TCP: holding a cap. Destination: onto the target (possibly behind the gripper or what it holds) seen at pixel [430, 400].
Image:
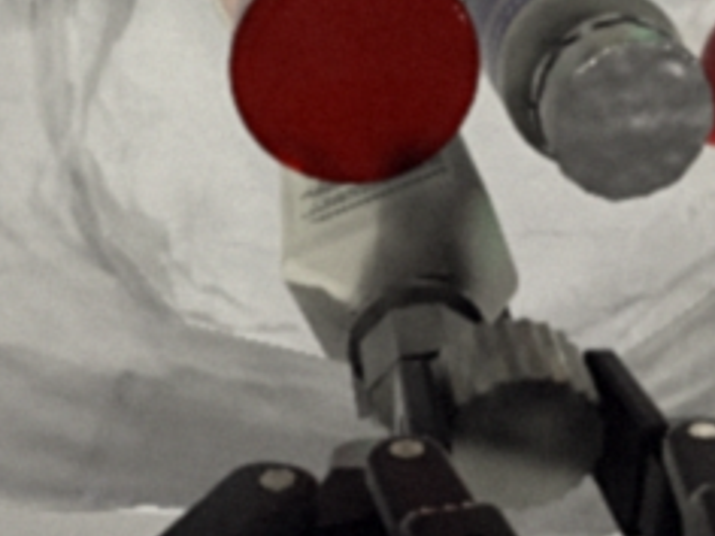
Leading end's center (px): (504, 388)
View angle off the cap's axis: 38 degrees
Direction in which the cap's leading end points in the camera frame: [0.02, -0.46, 0.89]
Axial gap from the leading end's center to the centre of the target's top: 0.008 m
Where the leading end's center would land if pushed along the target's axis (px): (495, 361)
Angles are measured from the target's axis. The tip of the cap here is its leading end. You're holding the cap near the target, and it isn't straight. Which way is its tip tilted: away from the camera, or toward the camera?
away
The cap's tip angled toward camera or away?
away
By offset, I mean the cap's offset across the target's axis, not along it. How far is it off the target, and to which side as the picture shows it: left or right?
15 mm to the right
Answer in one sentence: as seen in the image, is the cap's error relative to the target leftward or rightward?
Its error is rightward.
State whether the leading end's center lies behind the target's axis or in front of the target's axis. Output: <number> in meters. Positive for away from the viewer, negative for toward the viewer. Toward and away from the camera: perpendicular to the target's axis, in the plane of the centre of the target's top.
-0.006
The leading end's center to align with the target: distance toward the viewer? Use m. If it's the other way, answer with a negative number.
-0.006
